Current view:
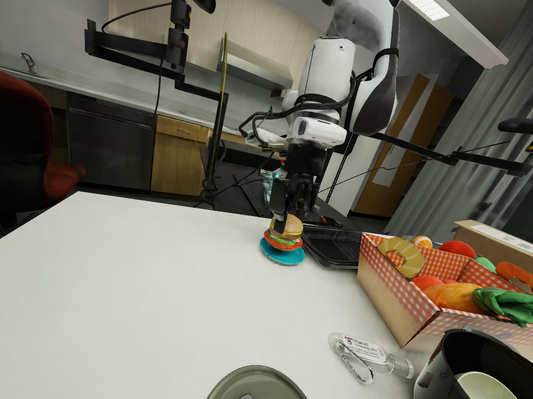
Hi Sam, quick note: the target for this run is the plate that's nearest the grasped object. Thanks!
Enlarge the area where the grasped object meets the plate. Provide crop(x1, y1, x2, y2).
crop(240, 190, 340, 290)
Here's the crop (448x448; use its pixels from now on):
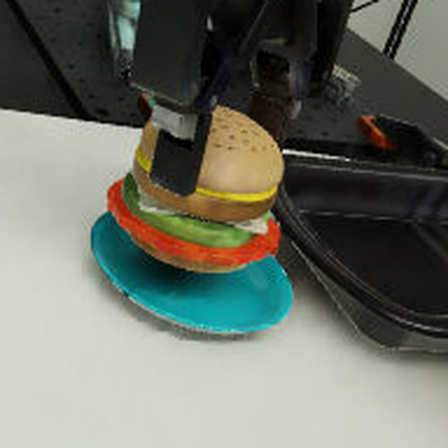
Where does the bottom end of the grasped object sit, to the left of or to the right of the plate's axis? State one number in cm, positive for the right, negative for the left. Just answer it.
-0.5
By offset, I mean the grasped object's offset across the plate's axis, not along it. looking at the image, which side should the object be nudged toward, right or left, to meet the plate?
right
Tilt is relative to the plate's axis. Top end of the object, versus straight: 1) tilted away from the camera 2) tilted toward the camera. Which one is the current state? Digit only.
1
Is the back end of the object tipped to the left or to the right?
left
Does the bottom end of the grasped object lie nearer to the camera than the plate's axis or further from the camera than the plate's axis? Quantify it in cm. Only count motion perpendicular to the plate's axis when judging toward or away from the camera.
0.3 cm further
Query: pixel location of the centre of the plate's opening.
(192, 261)
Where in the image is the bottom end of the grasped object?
(188, 239)
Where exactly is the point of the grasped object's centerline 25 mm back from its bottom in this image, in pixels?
(200, 192)
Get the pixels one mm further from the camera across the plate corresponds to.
1.1
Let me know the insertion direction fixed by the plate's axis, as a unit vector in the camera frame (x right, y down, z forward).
[-0.27, 0.91, 0.33]
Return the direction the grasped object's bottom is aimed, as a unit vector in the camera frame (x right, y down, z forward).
[-0.22, 0.94, 0.27]
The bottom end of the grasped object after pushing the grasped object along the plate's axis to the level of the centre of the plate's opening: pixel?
(183, 253)
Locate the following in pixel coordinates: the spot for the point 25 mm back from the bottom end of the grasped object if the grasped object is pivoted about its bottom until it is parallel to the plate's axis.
(203, 194)
